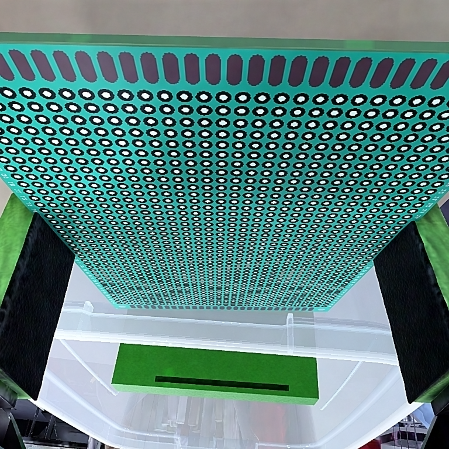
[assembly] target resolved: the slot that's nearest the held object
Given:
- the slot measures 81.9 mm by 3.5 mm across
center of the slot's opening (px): (221, 383)
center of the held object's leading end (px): (222, 308)
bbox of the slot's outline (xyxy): [154, 375, 288, 391]
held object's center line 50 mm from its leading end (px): (224, 261)
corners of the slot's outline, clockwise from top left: (155, 375), (288, 385), (288, 391), (154, 381)
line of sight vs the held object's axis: 14.3°

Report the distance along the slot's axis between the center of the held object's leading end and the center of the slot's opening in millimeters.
Hard to tell when looking along the axis: about 96 to 124 mm. A side view would settle it.
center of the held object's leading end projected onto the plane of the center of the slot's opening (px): (222, 388)

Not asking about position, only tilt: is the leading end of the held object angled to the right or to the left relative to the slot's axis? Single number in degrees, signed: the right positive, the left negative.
-0.9

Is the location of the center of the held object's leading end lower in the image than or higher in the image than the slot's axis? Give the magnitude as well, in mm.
lower, 2.9 mm

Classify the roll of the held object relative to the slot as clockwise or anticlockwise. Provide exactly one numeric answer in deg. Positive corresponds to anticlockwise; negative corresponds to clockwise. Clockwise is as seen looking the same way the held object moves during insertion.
3.4

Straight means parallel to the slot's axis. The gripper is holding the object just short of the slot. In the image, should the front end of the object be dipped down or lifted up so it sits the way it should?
down

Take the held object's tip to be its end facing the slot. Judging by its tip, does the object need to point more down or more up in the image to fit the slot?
down
